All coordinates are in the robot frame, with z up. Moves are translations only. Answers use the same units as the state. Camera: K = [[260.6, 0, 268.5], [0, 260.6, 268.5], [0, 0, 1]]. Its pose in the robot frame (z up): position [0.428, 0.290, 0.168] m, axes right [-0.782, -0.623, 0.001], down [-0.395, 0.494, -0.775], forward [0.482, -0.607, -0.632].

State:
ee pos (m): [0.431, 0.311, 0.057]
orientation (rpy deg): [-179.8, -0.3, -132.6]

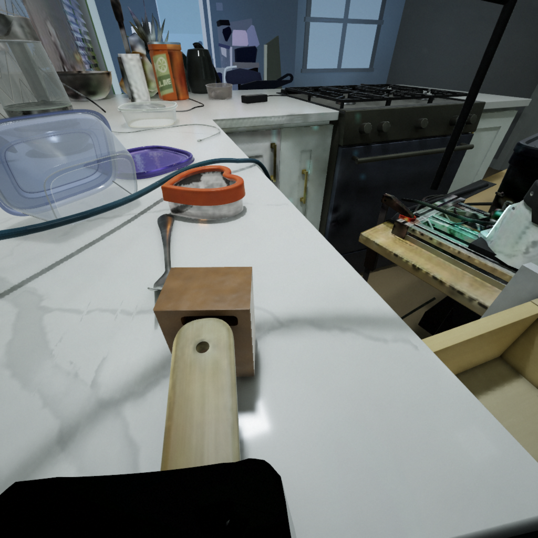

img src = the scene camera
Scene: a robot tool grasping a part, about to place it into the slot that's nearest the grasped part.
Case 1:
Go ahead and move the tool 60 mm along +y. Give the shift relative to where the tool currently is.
[0.000, 0.060, 0.000]
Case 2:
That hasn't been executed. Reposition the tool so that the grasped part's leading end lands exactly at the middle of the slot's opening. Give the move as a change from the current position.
[0.001, -0.003, -0.004]
